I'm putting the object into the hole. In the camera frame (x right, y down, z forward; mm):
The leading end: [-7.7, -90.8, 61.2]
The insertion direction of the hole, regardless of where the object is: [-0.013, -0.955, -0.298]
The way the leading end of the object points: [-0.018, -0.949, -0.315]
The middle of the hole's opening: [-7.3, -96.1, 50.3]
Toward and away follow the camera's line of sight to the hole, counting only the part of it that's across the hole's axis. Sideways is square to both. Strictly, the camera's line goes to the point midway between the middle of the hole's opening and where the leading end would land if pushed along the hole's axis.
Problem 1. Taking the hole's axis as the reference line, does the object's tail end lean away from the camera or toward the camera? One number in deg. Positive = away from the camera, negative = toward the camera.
1
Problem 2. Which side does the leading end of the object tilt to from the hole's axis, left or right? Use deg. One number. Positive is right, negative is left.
0
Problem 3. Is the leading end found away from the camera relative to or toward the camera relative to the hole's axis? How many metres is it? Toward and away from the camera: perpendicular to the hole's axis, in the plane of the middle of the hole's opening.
Away, 0.0089 m
